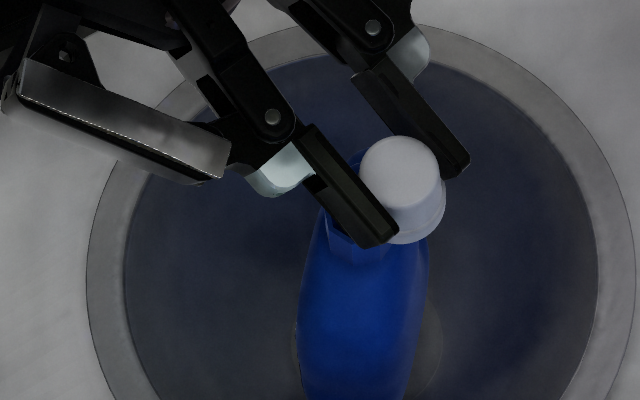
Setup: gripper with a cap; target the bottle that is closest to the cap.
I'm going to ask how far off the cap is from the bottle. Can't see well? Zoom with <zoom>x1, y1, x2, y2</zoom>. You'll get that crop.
<zoom>240, 90, 500, 350</zoom>
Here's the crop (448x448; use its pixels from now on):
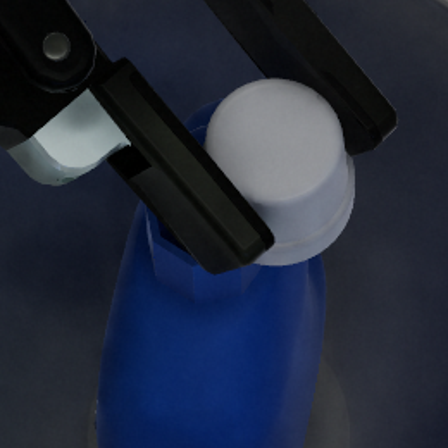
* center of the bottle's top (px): [205, 208]
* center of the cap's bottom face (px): [275, 192]
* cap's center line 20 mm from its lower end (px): [274, 146]
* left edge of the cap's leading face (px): [195, 195]
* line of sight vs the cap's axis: 21 degrees
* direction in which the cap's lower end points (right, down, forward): [0.03, 0.36, 0.93]
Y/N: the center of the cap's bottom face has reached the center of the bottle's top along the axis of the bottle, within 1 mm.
no
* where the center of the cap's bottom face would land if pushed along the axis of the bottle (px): [275, 207]
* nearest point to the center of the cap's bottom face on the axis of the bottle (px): [204, 192]
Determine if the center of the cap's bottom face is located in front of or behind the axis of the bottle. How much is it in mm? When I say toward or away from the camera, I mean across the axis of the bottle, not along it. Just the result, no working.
0 mm
